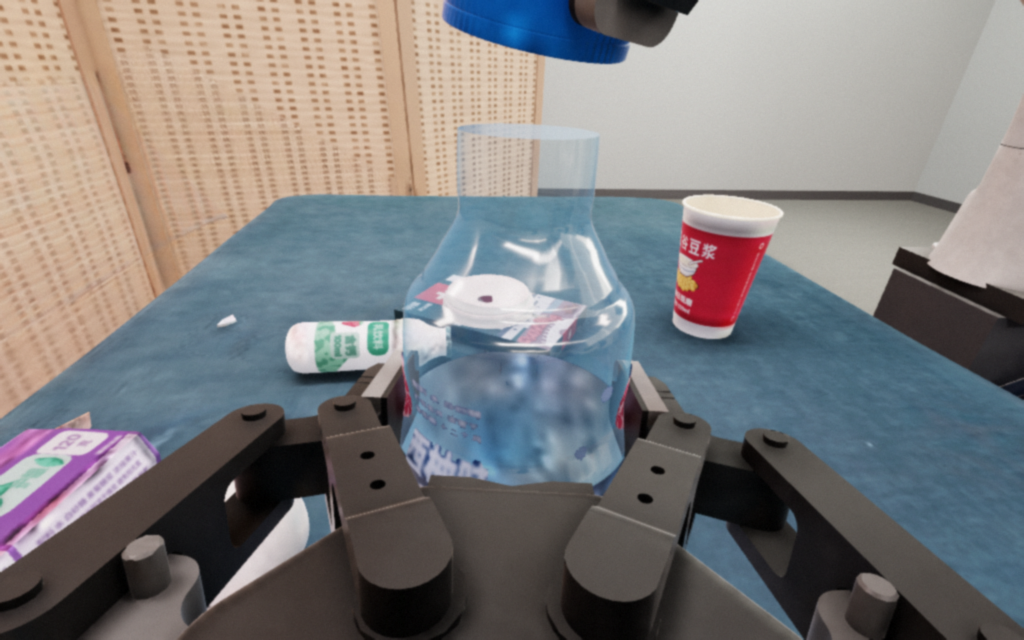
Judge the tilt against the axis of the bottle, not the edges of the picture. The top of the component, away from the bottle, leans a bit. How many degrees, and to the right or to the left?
9° to the right

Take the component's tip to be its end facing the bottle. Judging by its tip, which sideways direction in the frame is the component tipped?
Left

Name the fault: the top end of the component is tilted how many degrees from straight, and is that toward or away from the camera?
11 degrees toward the camera

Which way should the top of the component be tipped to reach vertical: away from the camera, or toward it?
away
